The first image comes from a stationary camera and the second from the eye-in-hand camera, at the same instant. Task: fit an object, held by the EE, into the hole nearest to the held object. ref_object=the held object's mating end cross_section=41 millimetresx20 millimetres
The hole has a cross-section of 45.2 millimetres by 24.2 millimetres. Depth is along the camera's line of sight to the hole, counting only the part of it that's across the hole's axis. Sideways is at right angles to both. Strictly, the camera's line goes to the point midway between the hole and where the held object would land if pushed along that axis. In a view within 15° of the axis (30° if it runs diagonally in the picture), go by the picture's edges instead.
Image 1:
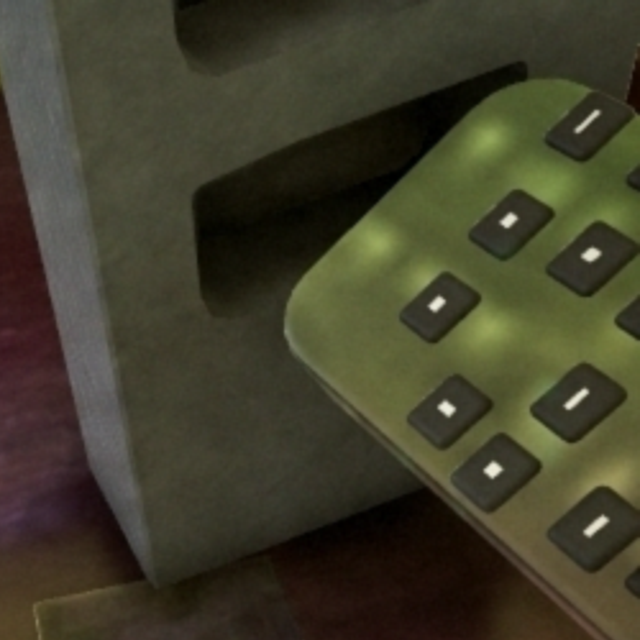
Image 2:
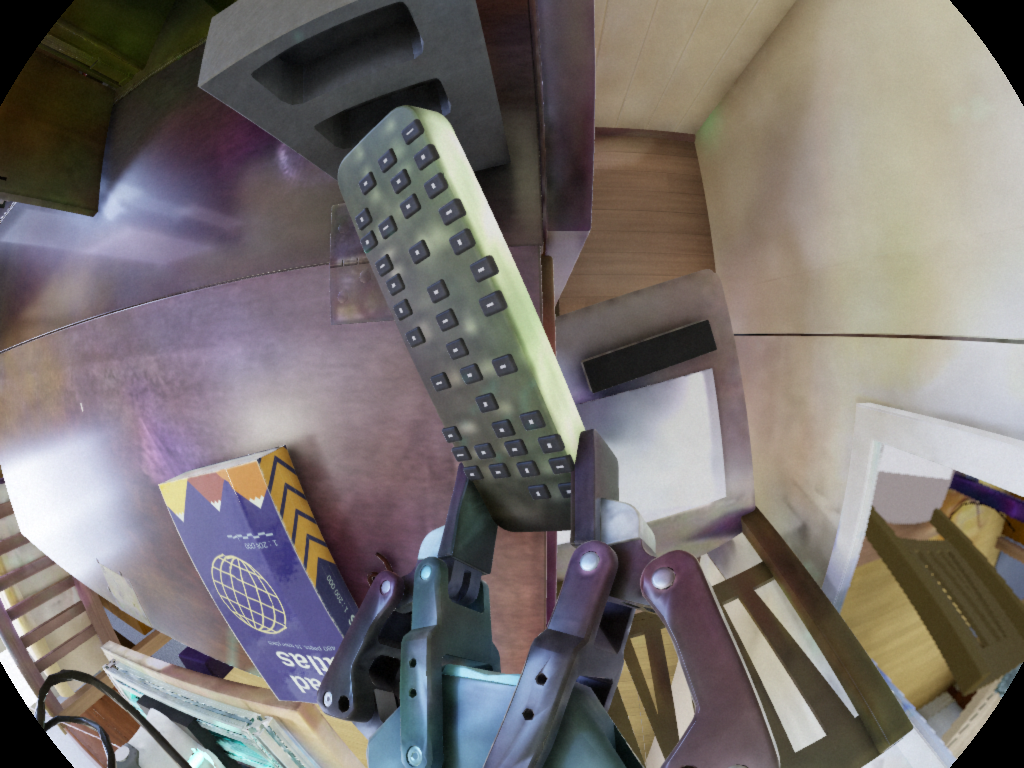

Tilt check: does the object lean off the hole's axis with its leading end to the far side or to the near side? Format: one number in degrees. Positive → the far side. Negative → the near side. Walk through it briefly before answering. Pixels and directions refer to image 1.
Leading end at (403, 225)
20 mm back along its center line: (537, 320)
If it were straight, that would be at (511, 319)
The difference has a component of 22.2 px to the far side
At about 5.42 px/mm, that's 22.2 / 5.42 = 4.1 mm
Its back end leans asin(4.1 / 20) = 12° that way, so its leading end points to the near side
Final answer: -12

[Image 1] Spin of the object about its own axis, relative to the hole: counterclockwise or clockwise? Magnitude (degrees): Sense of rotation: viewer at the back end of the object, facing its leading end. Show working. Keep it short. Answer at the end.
Across its leading end, its midline runs from (297, 327) to (514, 116)
Matched to the hole, that would run from (288, 289) to (512, 164)
So it's rolled about 28° counterclockwise
Final answer: Counterclockwise, 28°

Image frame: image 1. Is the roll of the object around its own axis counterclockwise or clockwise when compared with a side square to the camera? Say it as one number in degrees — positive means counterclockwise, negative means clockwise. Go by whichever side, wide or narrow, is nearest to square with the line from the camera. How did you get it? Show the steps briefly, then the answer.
Across its leading end, its midline runs from (297, 327) to (514, 116)
Square to the camera, that would run from (309, 336) to (506, 101)
So it's rolled about 12° clockwise
Final answer: -12

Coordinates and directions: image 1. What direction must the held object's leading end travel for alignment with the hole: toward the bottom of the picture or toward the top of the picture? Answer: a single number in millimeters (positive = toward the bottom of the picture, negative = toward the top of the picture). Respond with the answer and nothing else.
1.3

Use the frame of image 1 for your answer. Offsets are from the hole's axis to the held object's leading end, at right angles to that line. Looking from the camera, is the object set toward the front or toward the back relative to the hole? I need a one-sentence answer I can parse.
It is set toward the front.

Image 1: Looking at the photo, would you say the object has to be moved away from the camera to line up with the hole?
Yes

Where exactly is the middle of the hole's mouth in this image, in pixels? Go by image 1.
(358, 200)

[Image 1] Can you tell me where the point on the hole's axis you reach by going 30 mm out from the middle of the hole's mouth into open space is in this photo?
(509, 335)

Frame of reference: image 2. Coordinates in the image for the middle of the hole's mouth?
(384, 116)

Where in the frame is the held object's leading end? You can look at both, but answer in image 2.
(384, 136)

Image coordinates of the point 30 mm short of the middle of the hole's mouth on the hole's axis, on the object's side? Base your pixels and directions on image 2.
(395, 189)

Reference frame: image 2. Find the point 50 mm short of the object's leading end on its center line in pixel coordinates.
(441, 266)

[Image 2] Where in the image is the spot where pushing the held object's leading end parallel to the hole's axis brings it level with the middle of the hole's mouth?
(381, 113)

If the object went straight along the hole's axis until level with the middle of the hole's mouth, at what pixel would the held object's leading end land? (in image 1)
(358, 186)
